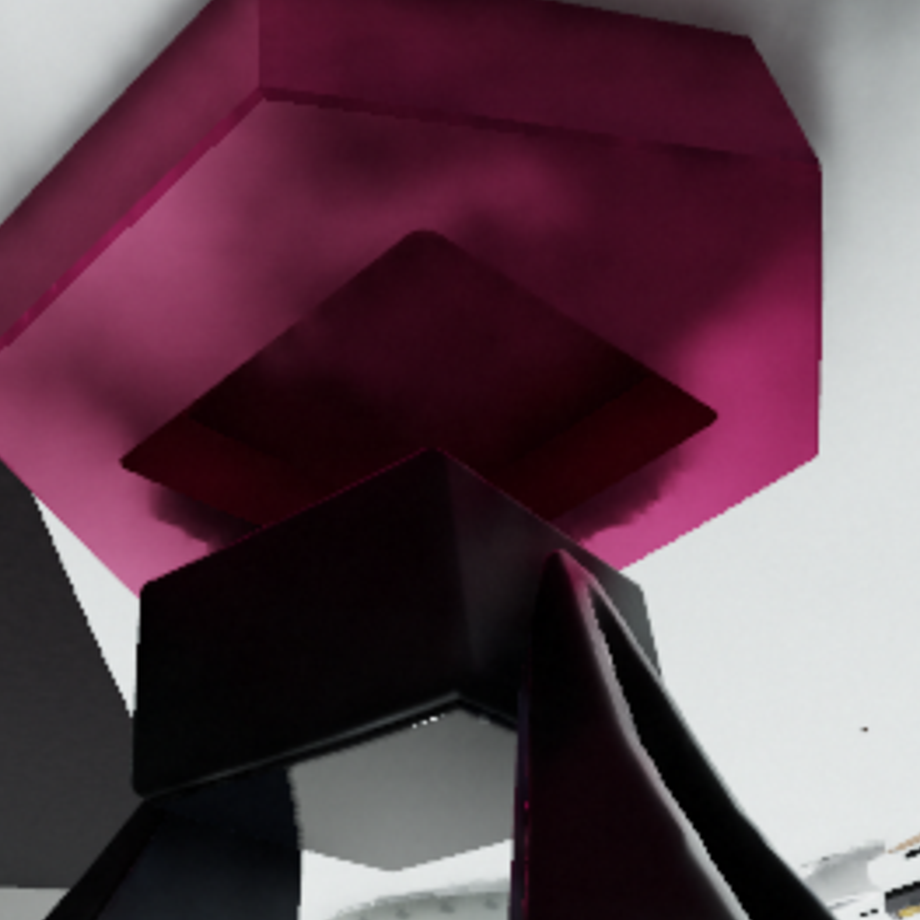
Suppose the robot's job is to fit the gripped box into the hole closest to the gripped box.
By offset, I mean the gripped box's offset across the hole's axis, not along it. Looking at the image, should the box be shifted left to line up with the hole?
No
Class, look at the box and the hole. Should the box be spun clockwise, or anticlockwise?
anticlockwise
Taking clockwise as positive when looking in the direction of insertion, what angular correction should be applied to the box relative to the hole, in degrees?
-8°
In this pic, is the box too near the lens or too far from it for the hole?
Too far
